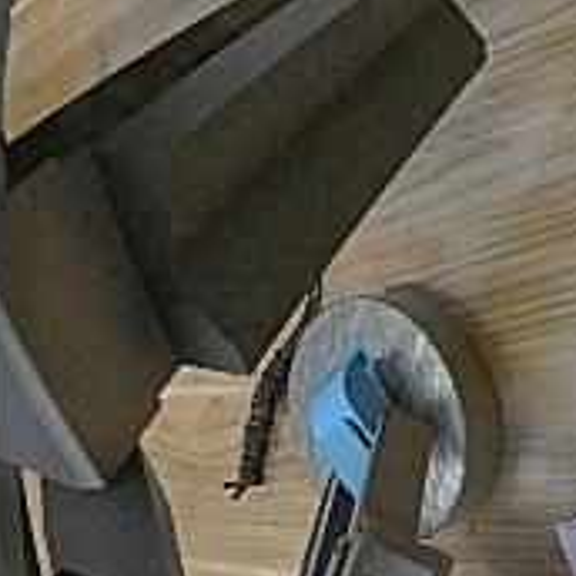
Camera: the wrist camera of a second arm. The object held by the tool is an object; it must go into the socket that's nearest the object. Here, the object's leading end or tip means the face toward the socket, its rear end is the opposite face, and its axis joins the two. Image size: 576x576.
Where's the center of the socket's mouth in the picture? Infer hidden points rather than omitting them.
(367, 423)
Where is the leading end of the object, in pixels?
(374, 421)
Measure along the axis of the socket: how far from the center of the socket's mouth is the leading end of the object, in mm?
12.7 mm
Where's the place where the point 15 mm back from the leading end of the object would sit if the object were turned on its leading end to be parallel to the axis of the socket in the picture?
(348, 425)
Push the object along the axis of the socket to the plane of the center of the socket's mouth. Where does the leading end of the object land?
(394, 417)
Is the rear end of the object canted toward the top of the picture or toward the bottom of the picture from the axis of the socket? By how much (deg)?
Down, 16°
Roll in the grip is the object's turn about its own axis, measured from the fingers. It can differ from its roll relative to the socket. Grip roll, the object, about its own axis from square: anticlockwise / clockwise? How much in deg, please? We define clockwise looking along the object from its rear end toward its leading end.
Clockwise, 2°
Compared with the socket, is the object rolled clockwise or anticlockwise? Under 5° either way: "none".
none
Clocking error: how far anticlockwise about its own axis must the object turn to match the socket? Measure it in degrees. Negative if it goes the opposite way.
2
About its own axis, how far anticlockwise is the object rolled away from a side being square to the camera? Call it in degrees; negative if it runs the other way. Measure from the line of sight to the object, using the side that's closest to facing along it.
7
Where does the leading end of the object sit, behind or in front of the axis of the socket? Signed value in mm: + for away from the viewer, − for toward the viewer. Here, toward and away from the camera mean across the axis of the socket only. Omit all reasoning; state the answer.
-17.8
